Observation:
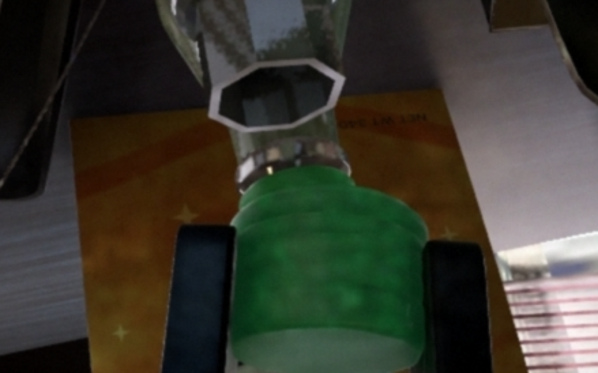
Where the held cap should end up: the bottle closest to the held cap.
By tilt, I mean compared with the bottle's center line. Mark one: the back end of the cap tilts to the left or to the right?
left

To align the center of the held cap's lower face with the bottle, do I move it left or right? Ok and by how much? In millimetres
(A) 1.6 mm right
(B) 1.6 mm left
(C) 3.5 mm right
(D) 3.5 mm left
D

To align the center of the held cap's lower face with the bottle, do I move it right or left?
Left

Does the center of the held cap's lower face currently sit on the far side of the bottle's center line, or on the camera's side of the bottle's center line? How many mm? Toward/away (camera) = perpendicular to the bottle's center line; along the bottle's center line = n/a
Camera's side, 2.4 mm

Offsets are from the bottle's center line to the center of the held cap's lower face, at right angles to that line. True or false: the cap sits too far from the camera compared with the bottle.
False

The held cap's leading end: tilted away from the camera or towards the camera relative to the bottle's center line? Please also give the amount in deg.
Away, 3°

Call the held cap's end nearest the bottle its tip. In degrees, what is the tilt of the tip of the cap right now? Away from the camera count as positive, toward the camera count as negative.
+3°
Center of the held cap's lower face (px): (328, 221)
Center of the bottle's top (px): (276, 97)
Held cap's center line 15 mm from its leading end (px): (326, 331)
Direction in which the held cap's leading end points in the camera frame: [0.03, -0.90, 0.43]
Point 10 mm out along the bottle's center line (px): (288, 158)
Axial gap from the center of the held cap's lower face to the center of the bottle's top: 21.4 mm
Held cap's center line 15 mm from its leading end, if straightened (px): (352, 330)
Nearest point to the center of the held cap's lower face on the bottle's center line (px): (304, 233)
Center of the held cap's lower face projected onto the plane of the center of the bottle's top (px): (298, 84)
